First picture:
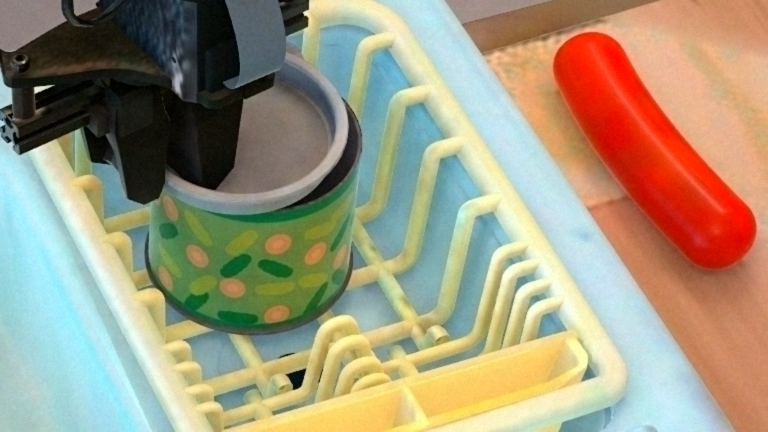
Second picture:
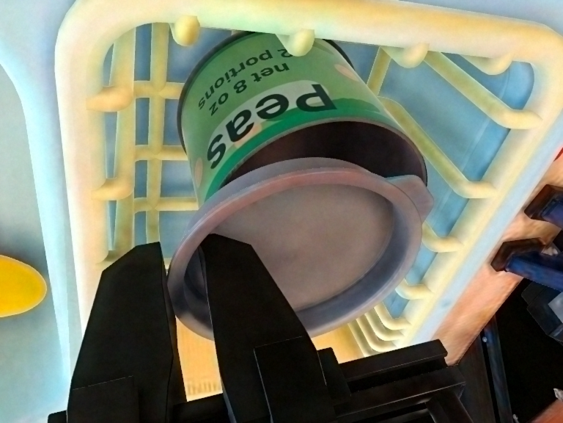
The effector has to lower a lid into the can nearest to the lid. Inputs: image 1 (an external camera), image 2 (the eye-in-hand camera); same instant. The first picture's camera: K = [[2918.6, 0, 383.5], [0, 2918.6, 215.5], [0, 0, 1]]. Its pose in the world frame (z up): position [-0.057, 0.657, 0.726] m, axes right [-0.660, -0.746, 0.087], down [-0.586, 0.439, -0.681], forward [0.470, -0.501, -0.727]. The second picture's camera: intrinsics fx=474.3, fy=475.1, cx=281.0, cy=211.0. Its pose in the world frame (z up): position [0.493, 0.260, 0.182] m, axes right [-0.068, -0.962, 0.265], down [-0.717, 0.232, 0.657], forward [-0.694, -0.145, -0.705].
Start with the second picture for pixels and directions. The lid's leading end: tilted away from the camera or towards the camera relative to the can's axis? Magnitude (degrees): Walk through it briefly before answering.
If it were straight, the lid would be seen about 49° from end-on
It's seen about 50° from end-on
Its rear end leans 50 - 49 = 1° away from the camera, so its leading end points towards the camera
Answer: towards, 1 degree
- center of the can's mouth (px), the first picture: [258, 136]
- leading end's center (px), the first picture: [236, 142]
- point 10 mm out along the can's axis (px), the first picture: [260, 113]
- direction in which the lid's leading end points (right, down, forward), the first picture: [-0.09, 0.66, 0.74]
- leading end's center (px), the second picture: [289, 245]
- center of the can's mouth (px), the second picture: [320, 218]
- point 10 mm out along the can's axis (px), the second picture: [332, 243]
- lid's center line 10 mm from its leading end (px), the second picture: [300, 273]
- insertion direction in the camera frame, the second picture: [-0.27, -0.66, 0.71]
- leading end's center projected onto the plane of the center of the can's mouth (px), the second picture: [284, 231]
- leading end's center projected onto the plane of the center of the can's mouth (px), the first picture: [236, 154]
